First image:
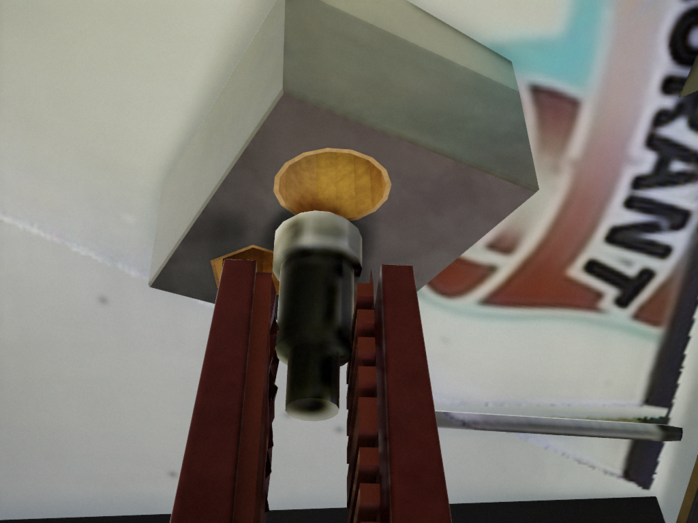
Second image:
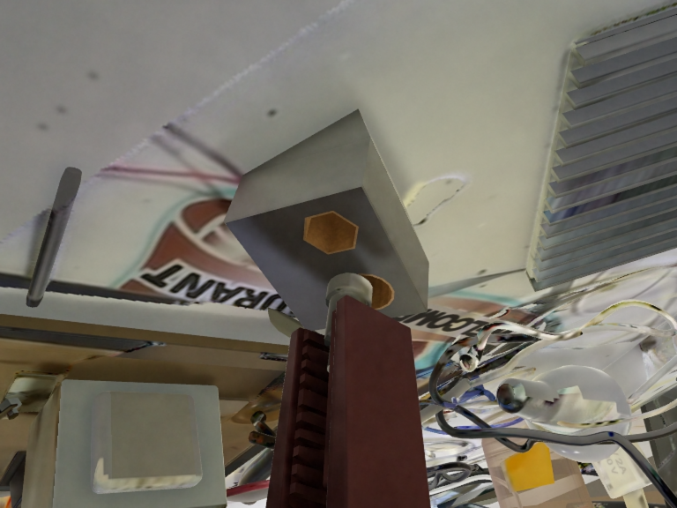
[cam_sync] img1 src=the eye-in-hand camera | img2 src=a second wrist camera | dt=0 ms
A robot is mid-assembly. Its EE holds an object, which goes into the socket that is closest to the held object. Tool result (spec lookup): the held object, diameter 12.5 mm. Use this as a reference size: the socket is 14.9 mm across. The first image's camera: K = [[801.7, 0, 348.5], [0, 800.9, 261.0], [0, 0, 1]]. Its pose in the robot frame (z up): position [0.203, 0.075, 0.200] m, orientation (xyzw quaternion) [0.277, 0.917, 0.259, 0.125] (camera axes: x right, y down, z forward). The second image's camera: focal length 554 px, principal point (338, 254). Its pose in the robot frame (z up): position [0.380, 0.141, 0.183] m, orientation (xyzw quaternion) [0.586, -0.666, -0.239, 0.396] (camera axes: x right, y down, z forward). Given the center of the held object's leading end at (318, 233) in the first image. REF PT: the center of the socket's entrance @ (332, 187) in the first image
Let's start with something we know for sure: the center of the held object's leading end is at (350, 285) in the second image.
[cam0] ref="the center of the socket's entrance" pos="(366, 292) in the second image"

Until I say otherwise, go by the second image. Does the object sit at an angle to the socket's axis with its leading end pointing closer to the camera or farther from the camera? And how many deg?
1° farther
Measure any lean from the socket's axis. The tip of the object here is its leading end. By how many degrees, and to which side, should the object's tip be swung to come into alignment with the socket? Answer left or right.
2 degrees, right
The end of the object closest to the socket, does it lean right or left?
It leans left.
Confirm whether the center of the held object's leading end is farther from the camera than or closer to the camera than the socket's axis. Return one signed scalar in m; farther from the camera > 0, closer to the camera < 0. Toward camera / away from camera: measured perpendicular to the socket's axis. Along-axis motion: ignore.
-0.0055
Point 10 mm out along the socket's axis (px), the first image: (333, 246)
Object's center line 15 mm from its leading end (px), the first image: (315, 322)
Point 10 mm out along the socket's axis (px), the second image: (362, 320)
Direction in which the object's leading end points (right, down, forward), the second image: [0.10, -0.71, 0.70]
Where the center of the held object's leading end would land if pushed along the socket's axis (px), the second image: (351, 278)
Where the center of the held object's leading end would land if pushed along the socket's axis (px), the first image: (318, 218)
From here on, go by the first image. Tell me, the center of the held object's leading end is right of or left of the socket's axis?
Left
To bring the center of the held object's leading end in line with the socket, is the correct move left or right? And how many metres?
0.0021 m right
